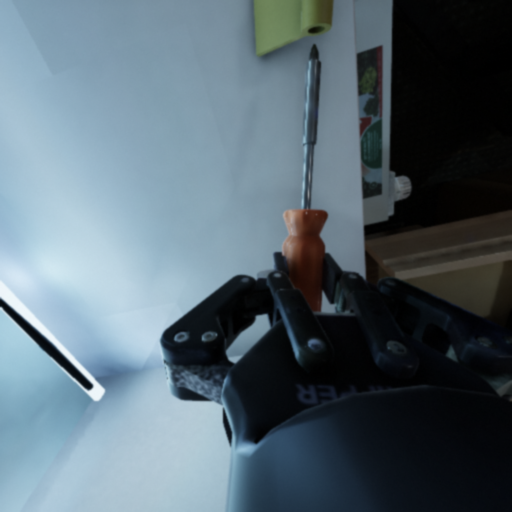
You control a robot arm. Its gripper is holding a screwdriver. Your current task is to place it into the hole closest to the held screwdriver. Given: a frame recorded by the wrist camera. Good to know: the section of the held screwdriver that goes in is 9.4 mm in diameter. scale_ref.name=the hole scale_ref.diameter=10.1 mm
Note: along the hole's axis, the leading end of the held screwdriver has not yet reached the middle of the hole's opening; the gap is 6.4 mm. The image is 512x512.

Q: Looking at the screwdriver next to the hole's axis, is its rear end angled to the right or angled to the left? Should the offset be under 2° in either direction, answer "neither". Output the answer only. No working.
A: neither

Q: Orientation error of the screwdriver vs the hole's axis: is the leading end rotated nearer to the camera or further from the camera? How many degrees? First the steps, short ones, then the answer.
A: If it were straight, the screwdriver would be seen about 75° from end-on
It's seen about 56° from end-on
Its rear end leans 75 - 56 = 19° nearer to the camera, so its leading end points further from the camera
So: Further, 19°

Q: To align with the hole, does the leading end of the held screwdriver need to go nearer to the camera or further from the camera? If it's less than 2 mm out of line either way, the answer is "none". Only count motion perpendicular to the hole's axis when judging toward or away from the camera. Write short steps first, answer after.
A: Leading end at (314, 44), hole at (316, 30)
Gap along the axis ≈ 6.4 mm
Pushed straight in, it lands at (315, 30)
Its miss has a component of 0.2 px further from the camera
Scale that way ≈ 0.66 px/mm
Offset = 0.2 / 0.66 = 0.3 mm
So: none
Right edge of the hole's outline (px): (324, 28)
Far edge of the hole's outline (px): (316, 33)
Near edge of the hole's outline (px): (316, 26)
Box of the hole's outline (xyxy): [307, 26, 324, 33]
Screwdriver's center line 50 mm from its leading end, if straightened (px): (310, 134)
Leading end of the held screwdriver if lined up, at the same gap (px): (315, 43)
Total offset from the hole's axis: 0.7 mm
